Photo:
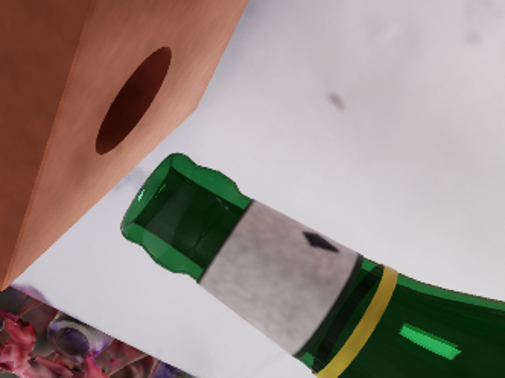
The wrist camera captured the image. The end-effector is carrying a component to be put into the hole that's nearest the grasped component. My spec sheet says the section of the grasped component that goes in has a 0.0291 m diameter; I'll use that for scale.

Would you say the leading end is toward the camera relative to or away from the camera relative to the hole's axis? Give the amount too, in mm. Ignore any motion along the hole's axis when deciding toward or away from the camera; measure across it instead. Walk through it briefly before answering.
Leading end at [148, 191], hole at [134, 101]
Gap along the axis ≈ 17.8 mm
Pushed straight in, it lands at [86, 152]
Its miss has a component of 11.4 px toward the camera
Scale that way ≈ 1.02 px/mm
Offset = 11.4 / 1.02 = 11.2 mm
Final answer: toward, 11.2 mm
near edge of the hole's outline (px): [121, 88]
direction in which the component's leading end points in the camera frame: [-0.82, -0.54, -0.18]
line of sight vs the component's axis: 81°
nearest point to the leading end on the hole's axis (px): [191, 138]
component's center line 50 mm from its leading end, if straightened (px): [311, 293]
